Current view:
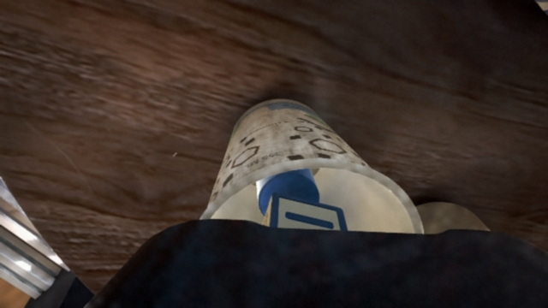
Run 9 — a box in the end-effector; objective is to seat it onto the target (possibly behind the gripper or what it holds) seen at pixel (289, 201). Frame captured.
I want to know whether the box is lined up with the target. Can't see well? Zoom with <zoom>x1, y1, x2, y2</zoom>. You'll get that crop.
<zoom>220, 110, 380, 270</zoom>
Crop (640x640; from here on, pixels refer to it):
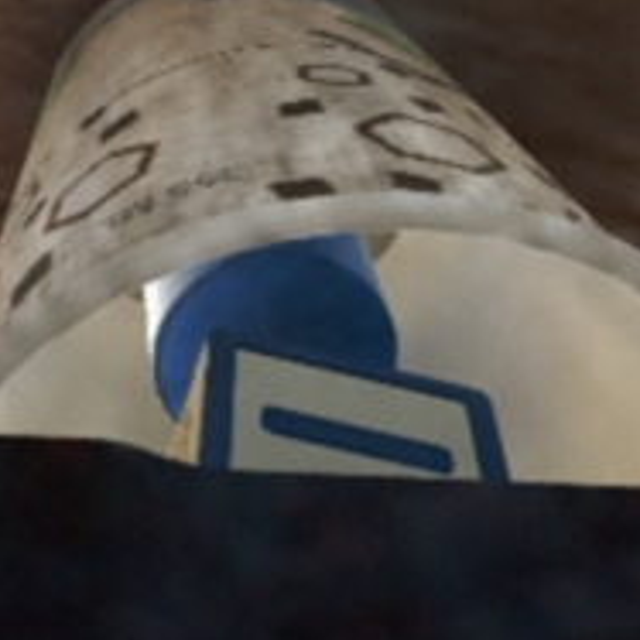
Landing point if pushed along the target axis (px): (276, 351)
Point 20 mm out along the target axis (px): (297, 465)

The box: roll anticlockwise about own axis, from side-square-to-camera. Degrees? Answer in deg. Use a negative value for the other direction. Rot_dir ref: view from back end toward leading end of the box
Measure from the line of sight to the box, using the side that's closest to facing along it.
-19.6

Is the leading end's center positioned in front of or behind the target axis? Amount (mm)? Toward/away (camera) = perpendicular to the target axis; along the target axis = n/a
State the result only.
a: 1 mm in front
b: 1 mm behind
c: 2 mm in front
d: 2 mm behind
c
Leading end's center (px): (304, 478)
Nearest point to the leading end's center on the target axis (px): (303, 493)
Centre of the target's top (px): (275, 365)

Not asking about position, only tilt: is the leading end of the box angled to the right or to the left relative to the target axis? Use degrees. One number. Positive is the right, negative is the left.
5.9

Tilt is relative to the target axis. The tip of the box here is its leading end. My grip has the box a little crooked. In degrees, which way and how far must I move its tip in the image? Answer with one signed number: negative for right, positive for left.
5.9°

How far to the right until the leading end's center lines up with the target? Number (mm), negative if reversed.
-1

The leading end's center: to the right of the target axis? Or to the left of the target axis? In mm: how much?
Right, 1 mm
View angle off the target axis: 32.8 degrees
